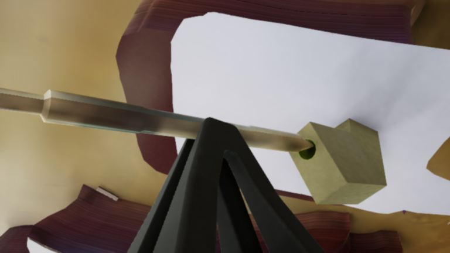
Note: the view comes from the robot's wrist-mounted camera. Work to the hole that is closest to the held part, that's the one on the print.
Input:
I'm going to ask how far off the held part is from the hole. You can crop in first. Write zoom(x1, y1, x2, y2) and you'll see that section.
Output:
zoom(260, 100, 360, 200)
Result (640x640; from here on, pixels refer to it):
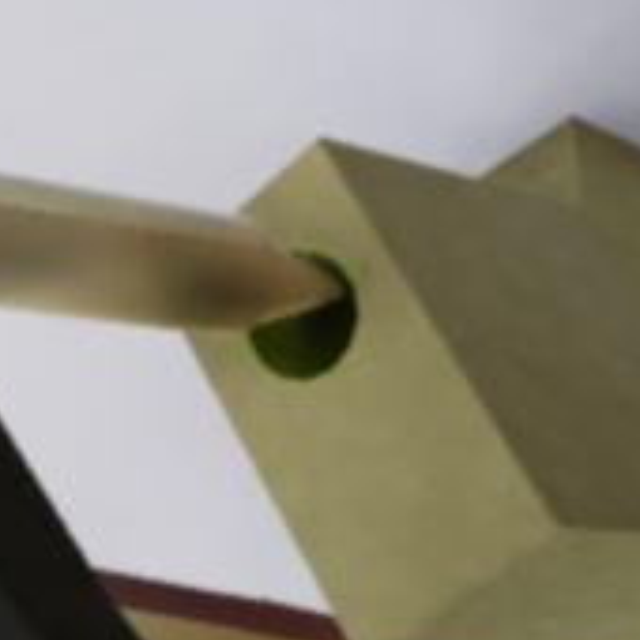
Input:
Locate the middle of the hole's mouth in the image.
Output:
(301, 315)
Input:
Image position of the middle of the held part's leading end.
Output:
(337, 292)
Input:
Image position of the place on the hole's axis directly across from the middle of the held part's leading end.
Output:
(295, 314)
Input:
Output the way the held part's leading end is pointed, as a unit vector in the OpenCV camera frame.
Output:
[0.79, 0.13, 0.60]
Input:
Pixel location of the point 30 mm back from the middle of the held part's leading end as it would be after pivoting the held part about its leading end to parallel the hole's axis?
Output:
(96, 246)
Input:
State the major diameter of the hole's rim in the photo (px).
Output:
130 px
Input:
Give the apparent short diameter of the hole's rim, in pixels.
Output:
109 px
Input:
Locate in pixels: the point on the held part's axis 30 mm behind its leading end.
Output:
(77, 253)
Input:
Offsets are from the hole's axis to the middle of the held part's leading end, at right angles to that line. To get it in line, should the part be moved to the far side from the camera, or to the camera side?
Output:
To the far side from the camera, 4 mm.
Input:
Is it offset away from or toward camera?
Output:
Toward
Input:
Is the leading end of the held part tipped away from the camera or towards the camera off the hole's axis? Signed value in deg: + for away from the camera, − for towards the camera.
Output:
-3
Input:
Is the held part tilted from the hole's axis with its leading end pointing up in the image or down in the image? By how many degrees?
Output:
up, 1°
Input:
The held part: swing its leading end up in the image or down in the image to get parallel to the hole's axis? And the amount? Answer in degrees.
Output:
down, 1°
